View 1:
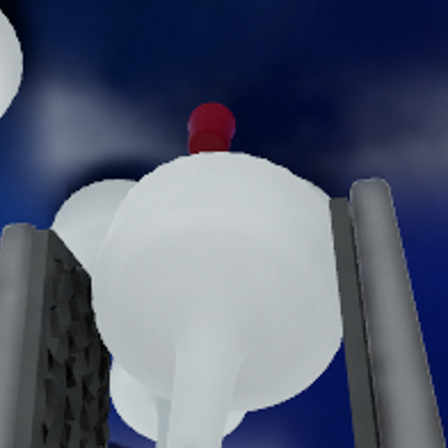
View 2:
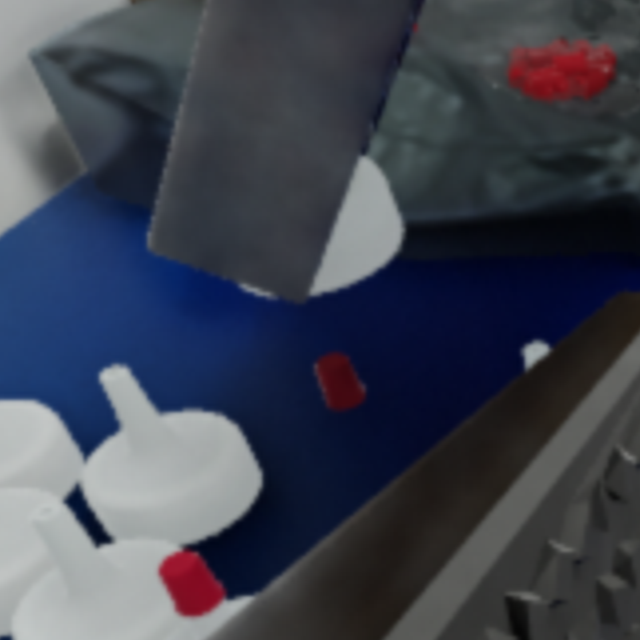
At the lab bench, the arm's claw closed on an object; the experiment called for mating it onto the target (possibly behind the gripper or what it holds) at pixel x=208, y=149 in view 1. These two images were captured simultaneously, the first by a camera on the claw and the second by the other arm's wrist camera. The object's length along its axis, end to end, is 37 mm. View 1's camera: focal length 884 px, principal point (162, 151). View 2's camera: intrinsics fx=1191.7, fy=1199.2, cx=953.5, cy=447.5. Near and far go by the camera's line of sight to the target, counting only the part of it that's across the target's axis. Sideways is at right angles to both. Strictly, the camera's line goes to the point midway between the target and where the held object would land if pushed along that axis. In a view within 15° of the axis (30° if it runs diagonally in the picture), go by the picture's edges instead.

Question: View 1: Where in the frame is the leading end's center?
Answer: (224, 258)
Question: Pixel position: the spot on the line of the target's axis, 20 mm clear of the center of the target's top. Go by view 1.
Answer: (198, 209)
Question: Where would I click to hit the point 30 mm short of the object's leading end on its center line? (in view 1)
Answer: (200, 402)
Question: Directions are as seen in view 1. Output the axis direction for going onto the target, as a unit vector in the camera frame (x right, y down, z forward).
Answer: [0.11, -0.44, 0.89]
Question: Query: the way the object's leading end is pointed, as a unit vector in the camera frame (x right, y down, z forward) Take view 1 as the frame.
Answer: [0.15, -0.41, 0.90]
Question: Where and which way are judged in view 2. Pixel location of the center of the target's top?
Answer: (331, 361)
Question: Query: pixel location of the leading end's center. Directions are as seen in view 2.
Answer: (318, 247)
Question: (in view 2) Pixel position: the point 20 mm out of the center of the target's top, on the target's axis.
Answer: (298, 283)
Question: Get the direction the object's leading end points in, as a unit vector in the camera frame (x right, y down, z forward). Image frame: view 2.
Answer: [0.00, 0.71, 0.70]
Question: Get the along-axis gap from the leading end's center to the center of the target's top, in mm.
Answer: 26.1 mm
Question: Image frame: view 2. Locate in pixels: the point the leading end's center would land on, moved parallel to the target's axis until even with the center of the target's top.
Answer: (358, 351)
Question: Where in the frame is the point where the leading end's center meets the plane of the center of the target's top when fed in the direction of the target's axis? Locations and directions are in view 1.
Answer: (232, 172)
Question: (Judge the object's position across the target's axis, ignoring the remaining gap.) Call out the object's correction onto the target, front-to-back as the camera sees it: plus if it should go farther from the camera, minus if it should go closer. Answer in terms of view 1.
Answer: -3.8 mm
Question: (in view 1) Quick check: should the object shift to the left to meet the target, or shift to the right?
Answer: It should shift to the left.
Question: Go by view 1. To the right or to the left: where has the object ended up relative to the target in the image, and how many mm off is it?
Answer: To the right, 4.5 mm
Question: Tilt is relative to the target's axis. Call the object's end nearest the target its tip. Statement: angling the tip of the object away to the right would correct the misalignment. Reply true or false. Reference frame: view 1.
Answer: false
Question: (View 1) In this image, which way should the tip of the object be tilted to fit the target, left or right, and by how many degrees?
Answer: Left, 2 degrees
